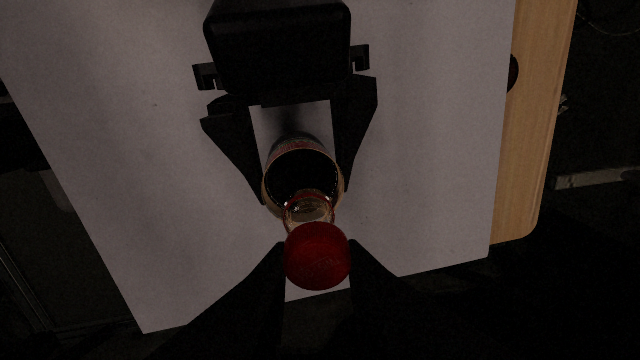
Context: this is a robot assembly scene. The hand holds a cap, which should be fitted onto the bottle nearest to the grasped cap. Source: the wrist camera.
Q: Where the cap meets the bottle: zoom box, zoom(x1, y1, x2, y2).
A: zoom(260, 150, 380, 270)
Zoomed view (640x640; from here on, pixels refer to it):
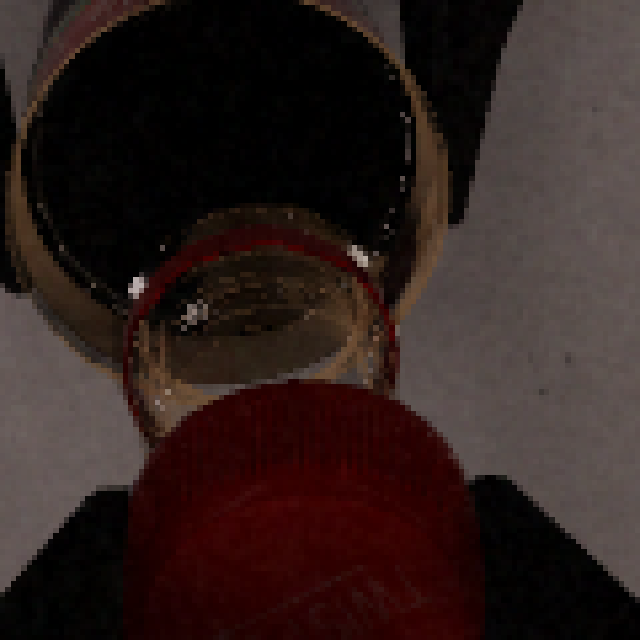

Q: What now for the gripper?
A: Swing the cap's tail end 6 deg right and 4 deg to the near side, pivoting on its leading end. Shift the cap 0.9 mm left and 1.7 mm to the far side. Then guide it straight on.
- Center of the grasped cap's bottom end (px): (301, 520)
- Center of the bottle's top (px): (272, 424)
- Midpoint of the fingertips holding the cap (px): (301, 538)
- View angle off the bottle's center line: 31 deg
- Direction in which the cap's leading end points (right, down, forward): [-0.04, -0.41, 0.91]
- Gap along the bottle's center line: 19.4 mm
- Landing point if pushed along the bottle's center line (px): (278, 407)
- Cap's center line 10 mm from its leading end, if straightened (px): (316, 594)
